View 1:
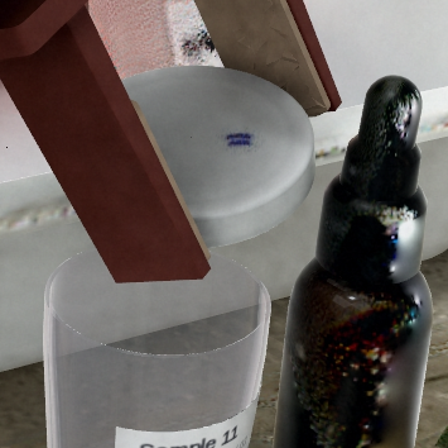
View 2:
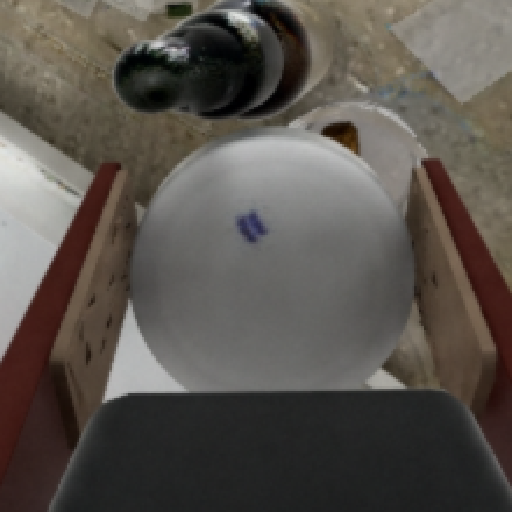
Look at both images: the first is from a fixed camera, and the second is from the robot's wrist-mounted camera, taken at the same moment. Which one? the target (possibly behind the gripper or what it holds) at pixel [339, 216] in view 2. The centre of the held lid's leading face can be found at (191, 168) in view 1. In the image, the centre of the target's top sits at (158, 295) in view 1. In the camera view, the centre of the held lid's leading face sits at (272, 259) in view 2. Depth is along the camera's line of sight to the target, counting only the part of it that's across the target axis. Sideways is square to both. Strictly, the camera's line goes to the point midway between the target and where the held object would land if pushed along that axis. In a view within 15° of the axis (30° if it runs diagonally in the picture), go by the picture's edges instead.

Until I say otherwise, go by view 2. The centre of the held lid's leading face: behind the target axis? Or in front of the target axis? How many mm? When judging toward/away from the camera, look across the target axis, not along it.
4.0 mm behind
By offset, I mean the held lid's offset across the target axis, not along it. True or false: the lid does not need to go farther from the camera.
True
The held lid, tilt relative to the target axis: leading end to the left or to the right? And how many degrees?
12° left
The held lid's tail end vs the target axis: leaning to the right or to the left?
Right
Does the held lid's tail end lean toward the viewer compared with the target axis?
Yes
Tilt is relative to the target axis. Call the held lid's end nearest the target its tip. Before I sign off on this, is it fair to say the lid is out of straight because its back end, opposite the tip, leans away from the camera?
No
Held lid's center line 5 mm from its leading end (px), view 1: (190, 150)
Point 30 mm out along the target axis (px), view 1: (168, 174)
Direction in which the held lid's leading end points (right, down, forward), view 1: [0.00, 0.78, 0.63]
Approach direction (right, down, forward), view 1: [-0.10, 0.89, 0.45]
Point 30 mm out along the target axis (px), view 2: (324, 270)
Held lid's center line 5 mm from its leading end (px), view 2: (272, 270)
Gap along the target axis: 26.7 mm
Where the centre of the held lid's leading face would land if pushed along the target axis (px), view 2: (295, 213)
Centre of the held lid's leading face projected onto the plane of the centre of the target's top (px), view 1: (182, 274)
